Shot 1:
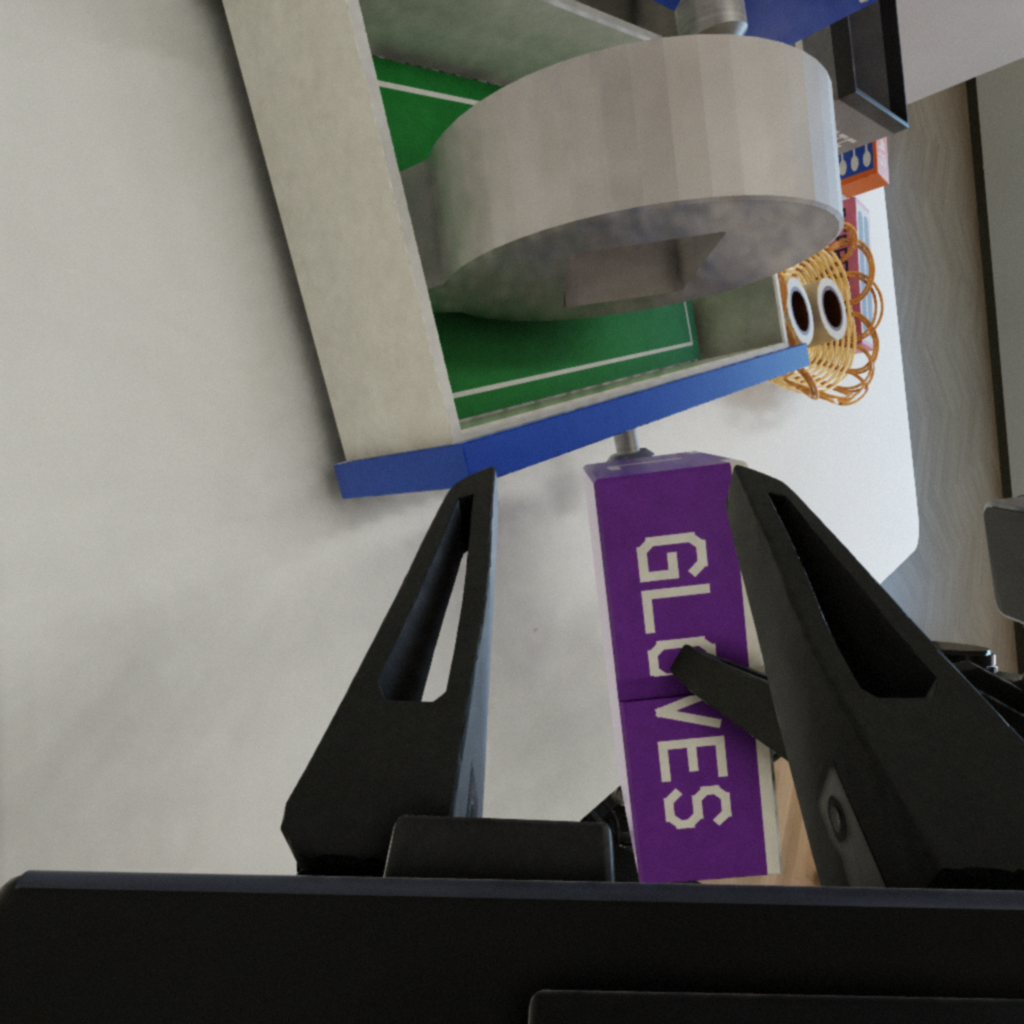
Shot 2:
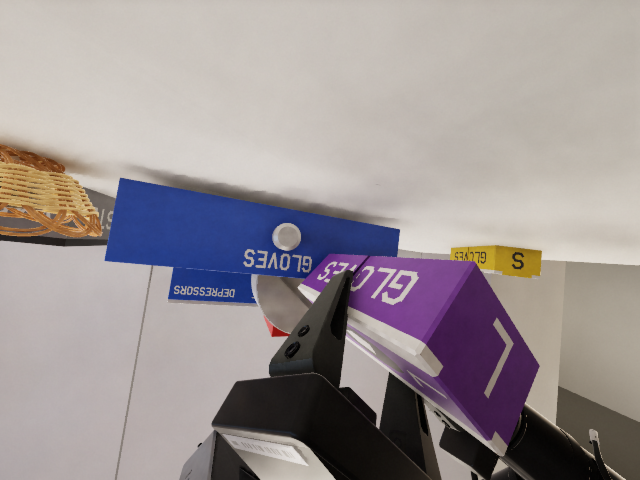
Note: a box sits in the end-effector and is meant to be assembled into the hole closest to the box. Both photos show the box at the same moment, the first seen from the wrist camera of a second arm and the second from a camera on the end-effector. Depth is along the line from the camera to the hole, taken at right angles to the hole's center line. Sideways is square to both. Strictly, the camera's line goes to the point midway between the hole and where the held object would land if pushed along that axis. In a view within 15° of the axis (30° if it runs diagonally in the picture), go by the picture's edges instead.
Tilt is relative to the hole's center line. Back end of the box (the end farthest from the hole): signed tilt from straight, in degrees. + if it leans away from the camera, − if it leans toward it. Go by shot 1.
3°
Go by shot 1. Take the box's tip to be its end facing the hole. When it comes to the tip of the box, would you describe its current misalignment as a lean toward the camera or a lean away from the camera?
Toward
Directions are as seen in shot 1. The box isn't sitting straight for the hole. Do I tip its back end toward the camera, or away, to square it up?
Toward
